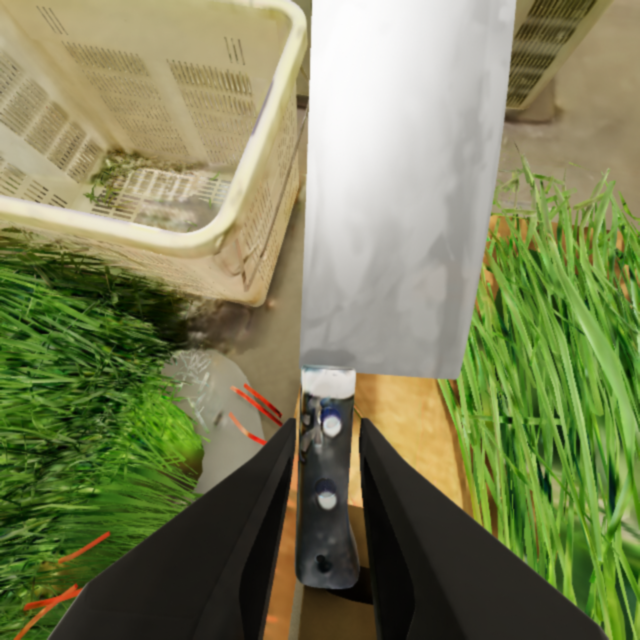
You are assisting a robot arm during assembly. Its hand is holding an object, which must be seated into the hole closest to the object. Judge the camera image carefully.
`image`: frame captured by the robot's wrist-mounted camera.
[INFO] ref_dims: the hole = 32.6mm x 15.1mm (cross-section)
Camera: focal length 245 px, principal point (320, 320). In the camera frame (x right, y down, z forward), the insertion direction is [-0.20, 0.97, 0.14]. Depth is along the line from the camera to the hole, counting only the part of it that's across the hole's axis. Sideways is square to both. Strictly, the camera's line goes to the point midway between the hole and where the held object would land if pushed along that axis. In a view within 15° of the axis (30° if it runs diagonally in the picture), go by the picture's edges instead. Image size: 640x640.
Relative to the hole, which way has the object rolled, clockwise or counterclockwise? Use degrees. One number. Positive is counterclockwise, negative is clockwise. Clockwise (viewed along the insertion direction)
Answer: 1.9
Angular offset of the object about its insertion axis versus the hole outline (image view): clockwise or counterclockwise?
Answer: counterclockwise
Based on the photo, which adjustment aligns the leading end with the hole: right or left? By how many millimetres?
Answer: Right, 15.9 mm
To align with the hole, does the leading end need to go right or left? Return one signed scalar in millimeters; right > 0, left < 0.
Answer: 15.9
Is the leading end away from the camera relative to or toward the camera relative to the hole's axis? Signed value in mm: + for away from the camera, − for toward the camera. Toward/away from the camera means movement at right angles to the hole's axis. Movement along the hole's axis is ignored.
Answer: -7.8
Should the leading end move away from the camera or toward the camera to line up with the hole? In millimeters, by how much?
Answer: Away, 7.8 mm
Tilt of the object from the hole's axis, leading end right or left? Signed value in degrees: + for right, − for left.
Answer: 3.6
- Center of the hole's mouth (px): (356, 582)
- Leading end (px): (321, 578)
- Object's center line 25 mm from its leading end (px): (328, 532)
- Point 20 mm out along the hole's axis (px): (366, 547)
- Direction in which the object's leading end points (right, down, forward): [-0.14, 0.98, 0.13]
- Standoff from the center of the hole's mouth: 1.4 mm
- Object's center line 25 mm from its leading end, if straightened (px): (332, 533)
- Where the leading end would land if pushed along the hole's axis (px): (320, 580)
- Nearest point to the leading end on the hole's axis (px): (357, 580)
